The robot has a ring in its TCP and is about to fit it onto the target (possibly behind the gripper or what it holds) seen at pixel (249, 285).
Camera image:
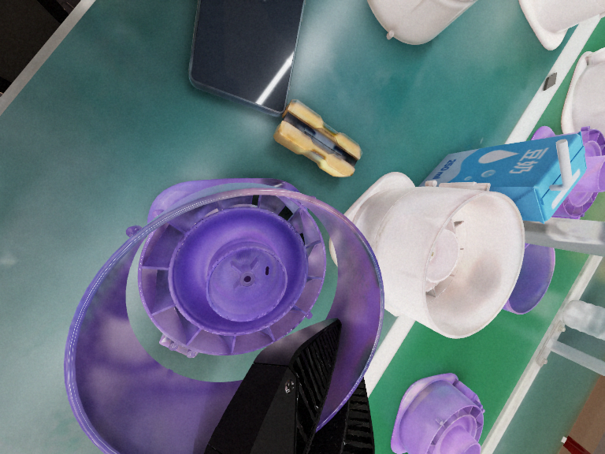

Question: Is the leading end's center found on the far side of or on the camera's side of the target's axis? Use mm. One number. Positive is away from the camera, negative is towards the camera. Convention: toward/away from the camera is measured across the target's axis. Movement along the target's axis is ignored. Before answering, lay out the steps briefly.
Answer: Leading end at (250, 288), target at (249, 285)
Gap along the axis ≈ 3.3 mm
Pushed straight on, it lands at (249, 286)
Its miss has a component of 1.2 px away from the camera
Scale that way ≈ 1.47 px/mm
Offset = 1.2 / 1.47 = 0.8 mm
So: 0.8
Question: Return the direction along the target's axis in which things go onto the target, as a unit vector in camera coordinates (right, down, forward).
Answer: [-0.35, -0.16, 0.92]
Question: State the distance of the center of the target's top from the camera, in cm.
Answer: 13.8 cm
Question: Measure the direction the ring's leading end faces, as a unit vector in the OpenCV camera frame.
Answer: [-0.37, -0.14, 0.92]
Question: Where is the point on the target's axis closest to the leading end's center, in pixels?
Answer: (249, 287)
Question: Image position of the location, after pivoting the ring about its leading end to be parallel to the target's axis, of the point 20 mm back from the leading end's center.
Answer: (254, 305)
